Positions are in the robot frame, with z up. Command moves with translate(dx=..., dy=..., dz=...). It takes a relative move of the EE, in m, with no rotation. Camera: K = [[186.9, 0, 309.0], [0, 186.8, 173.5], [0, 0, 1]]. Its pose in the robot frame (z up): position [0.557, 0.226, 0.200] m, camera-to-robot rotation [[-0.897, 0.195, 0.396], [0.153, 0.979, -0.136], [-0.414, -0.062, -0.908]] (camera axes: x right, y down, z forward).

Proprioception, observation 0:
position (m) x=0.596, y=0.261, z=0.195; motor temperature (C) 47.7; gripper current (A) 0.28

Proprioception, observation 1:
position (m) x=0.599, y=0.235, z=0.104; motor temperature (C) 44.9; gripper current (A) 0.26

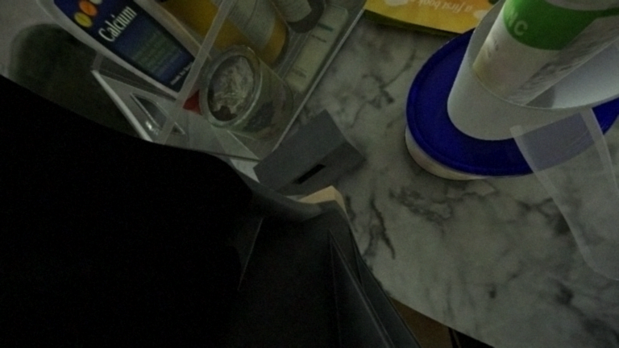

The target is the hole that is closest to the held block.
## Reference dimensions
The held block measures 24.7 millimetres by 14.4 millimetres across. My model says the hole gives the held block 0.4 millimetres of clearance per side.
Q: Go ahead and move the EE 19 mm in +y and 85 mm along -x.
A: translate(dx=-0.085, dy=0.019, dz=0.000)

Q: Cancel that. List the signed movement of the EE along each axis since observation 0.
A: x=0.003, y=-0.026, z=-0.091

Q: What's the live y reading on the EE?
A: 0.235

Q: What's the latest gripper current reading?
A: 0.26 A
